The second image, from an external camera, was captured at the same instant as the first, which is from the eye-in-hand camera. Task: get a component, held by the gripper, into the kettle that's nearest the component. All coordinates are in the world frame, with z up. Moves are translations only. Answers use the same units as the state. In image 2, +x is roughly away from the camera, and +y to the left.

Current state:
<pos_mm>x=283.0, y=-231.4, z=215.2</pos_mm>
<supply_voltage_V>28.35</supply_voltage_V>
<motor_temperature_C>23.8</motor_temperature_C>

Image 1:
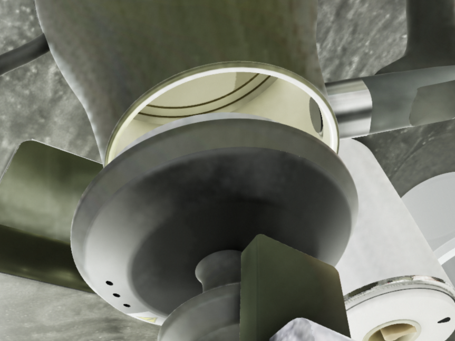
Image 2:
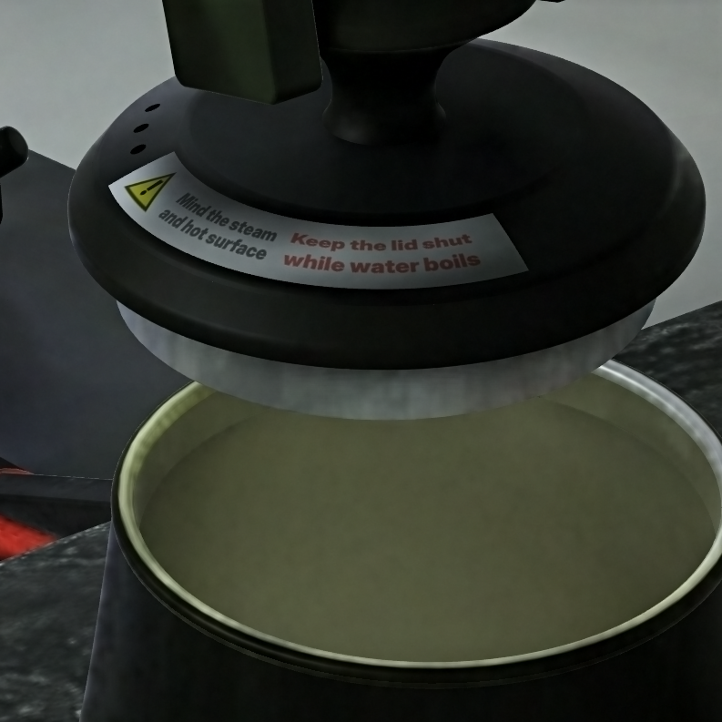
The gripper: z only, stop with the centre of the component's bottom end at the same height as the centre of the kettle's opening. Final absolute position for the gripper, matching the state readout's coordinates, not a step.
x=283.0, y=-231.4, z=191.0
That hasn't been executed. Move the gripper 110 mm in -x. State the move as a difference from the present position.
x=-110.0, y=0.0, z=0.0
